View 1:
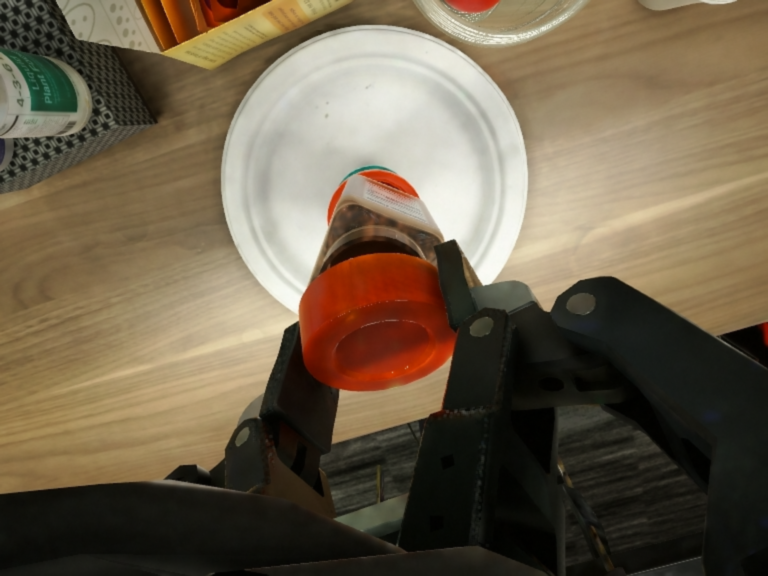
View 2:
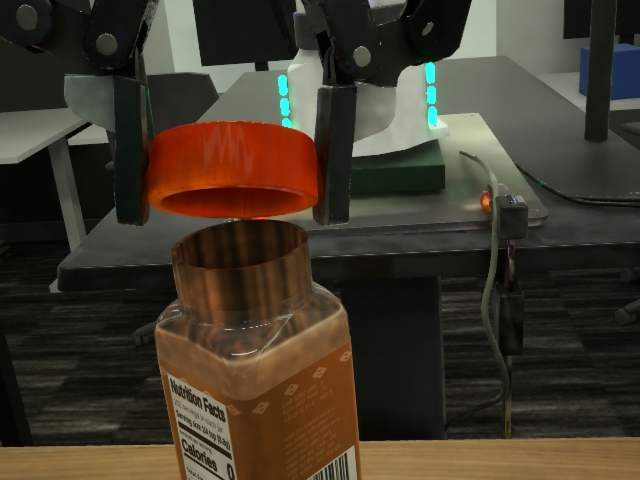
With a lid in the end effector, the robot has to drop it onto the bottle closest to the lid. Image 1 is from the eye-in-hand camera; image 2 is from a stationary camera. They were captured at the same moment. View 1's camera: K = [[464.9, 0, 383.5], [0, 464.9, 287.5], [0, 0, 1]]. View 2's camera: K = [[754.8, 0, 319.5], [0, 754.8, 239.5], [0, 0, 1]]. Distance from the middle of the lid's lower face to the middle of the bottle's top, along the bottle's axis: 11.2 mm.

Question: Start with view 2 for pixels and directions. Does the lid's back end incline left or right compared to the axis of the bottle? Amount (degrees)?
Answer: 7° right
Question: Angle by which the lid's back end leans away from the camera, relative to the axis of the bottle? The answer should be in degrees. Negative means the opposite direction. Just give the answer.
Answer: 29
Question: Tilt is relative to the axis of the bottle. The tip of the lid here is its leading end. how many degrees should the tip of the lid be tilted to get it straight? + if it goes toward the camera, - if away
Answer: -29°
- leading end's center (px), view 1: [374, 306]
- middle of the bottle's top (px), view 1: [374, 293]
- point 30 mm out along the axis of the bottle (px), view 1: [374, 335]
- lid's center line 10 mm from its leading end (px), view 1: [380, 334]
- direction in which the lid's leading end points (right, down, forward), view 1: [-0.17, -0.74, 0.64]
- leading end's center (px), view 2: [234, 203]
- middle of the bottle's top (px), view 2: [239, 242]
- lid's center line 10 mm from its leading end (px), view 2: [234, 166]
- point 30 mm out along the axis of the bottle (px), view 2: [225, 133]
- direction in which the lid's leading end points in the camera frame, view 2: [0.03, 0.99, -0.15]
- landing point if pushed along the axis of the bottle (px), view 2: [239, 242]
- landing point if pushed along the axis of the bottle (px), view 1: [374, 292]
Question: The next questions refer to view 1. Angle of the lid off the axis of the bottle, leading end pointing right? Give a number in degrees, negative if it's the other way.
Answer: -9
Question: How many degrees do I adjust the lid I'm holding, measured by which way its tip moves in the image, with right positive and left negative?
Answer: 9°
